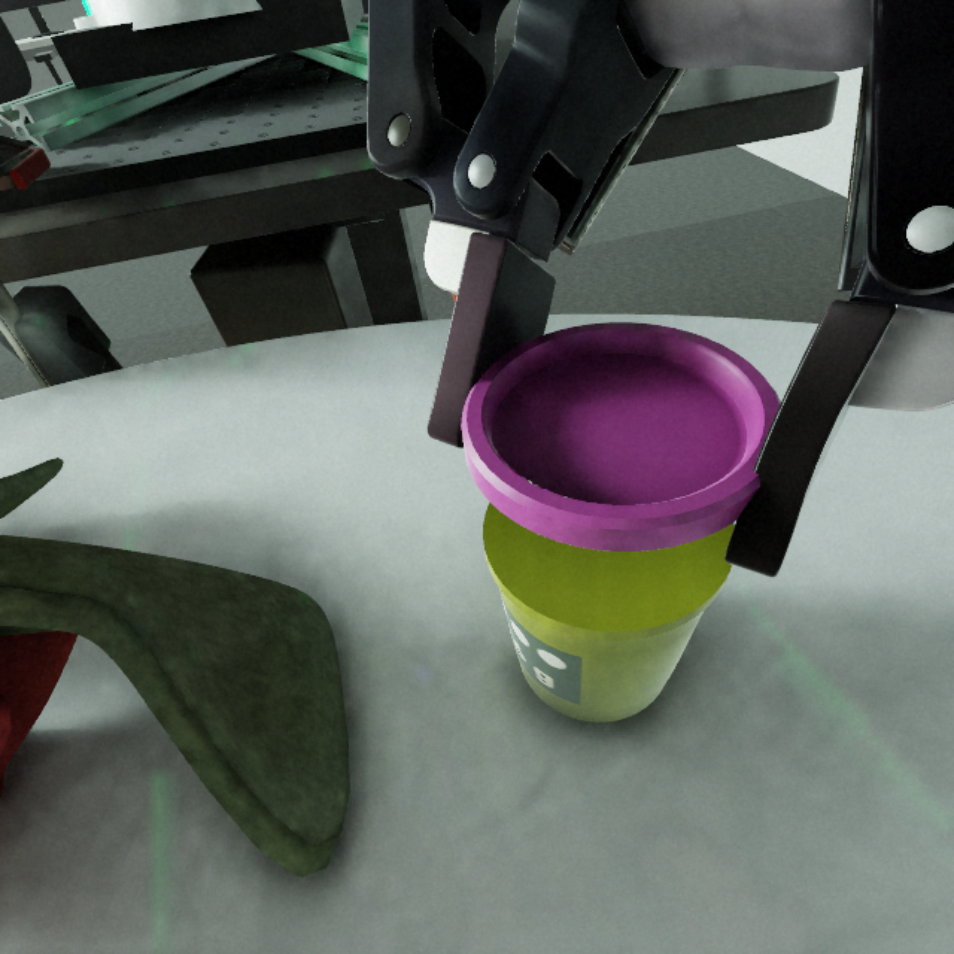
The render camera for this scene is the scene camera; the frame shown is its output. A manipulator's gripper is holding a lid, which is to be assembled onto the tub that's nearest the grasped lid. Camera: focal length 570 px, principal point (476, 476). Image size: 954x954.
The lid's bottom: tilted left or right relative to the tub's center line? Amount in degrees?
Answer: left, 1°
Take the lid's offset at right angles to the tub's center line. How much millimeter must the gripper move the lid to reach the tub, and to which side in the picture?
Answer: 1 mm to the left
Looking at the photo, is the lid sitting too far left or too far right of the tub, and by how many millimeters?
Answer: Too far right, 1 mm
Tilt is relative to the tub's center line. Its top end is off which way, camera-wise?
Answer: Toward the camera.
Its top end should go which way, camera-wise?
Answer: Away from the camera.
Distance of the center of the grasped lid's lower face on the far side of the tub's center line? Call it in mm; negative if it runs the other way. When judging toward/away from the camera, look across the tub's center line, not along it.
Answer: 2
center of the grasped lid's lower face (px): (612, 432)
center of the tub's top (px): (604, 522)
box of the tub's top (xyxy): [482, 441, 736, 632]
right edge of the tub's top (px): (737, 529)
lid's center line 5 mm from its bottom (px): (614, 409)
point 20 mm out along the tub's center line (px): (606, 442)
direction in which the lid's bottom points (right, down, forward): [0.12, 0.70, 0.71]
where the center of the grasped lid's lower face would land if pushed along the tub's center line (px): (609, 514)
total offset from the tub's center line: 2 mm
